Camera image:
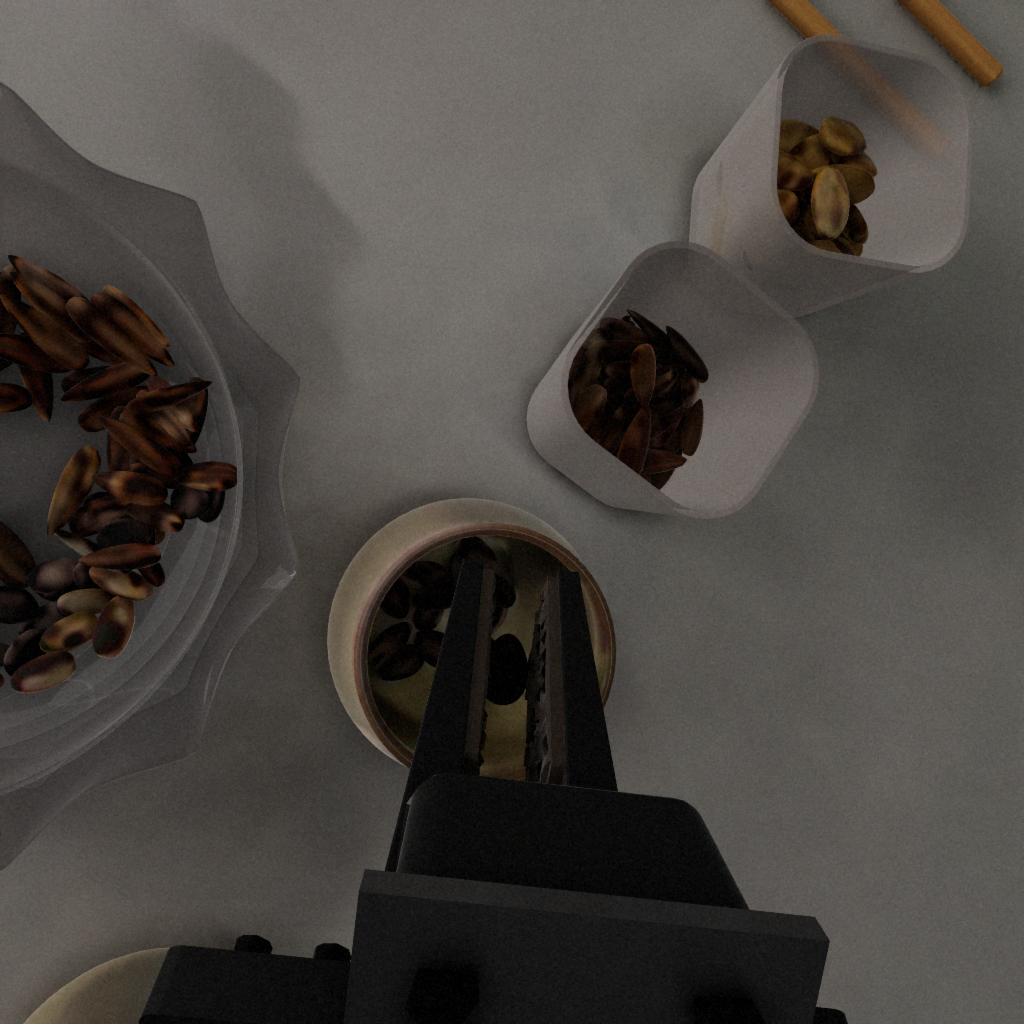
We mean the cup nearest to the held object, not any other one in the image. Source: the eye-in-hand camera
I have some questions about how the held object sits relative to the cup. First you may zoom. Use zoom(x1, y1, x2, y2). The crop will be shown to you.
zoom(200, 450, 690, 940)
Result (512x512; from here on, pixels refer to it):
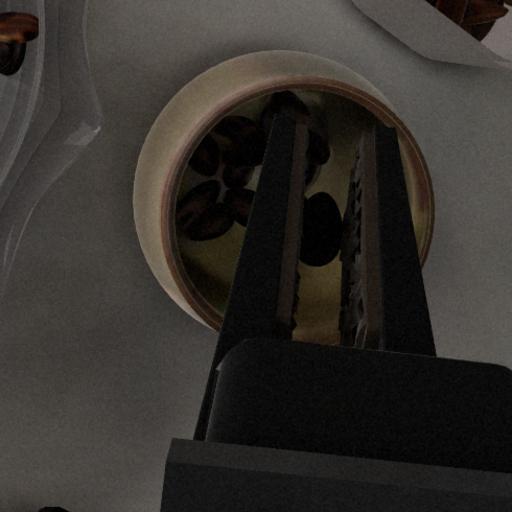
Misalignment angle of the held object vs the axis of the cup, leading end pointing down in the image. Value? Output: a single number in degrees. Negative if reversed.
4
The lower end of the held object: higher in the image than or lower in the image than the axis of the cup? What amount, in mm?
2 mm higher
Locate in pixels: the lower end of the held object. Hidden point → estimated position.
(318, 228)
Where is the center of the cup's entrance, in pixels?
(303, 215)
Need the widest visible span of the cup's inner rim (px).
262
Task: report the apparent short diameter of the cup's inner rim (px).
250
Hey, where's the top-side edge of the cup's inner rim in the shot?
(303, 86)
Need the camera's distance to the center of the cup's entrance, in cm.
18.2 cm
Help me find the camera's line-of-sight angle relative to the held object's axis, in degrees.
9
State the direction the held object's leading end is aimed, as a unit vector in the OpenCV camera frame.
[-0.12, 0.09, 0.99]
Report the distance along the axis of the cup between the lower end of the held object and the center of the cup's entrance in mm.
Can't tell exactly from nearly end-on: about 21 to 40 mm. A side view would help.
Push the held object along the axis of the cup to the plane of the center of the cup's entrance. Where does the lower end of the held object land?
(296, 207)
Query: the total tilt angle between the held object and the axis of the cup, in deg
6
